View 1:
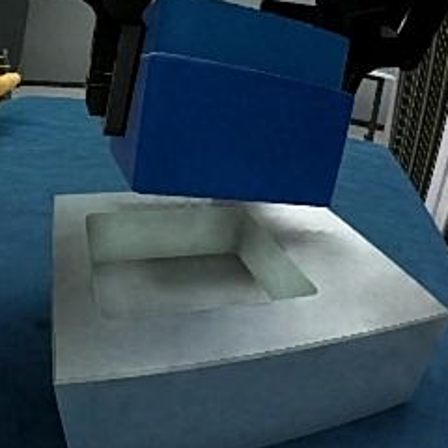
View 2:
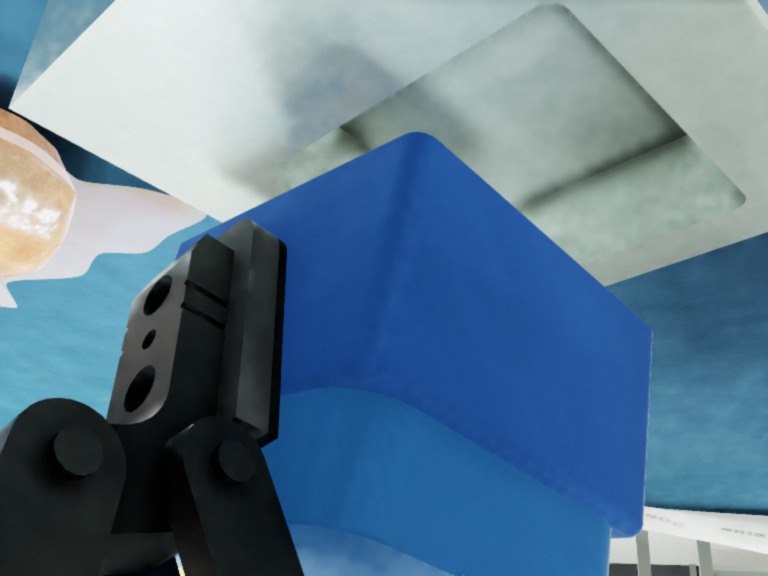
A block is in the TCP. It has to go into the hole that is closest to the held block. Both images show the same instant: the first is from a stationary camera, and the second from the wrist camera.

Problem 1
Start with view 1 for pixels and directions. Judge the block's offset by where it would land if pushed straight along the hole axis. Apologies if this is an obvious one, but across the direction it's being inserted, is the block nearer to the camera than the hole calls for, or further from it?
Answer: further
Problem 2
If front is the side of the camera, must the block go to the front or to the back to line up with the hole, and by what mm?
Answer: To the front, 17.4 mm.
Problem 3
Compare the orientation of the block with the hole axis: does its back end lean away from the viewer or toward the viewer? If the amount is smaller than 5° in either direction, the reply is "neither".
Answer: away
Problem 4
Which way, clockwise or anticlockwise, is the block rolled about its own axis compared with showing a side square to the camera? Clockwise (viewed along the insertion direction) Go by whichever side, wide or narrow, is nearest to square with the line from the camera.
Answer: anticlockwise
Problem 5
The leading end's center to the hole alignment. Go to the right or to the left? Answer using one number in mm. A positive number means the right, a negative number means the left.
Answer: -4.6
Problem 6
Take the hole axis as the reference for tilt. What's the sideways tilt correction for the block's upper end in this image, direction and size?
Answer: Left, 4.0°
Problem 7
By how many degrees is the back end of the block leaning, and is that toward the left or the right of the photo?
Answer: 4.0°, toward the right.
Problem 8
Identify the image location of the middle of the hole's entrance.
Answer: [188, 249]
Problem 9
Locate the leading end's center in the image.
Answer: [208, 173]
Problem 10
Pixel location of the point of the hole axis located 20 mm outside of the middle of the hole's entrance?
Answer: [192, 194]
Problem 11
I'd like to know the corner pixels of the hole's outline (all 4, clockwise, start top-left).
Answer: [84, 213], [242, 206], [322, 294], [98, 320]
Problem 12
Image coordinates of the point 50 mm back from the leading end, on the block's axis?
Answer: [232, 34]
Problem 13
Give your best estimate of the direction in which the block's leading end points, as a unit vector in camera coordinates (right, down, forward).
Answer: [-0.16, 0.92, 0.36]
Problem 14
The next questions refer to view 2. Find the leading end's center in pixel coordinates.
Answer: [410, 288]
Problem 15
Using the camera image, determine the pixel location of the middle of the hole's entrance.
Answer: [507, 187]
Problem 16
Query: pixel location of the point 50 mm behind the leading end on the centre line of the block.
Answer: [350, 561]
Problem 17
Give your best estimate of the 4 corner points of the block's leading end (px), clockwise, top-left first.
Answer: [173, 245], [422, 123], [660, 334], [402, 385]
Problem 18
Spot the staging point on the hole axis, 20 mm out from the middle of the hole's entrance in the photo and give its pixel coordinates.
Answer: [507, 277]
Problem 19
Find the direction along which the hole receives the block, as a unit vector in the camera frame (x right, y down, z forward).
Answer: [0.07, -0.87, 0.48]
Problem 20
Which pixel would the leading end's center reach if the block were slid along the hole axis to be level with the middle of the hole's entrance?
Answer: [415, 192]
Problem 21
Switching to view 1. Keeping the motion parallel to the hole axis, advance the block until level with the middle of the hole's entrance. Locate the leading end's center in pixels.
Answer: [203, 228]
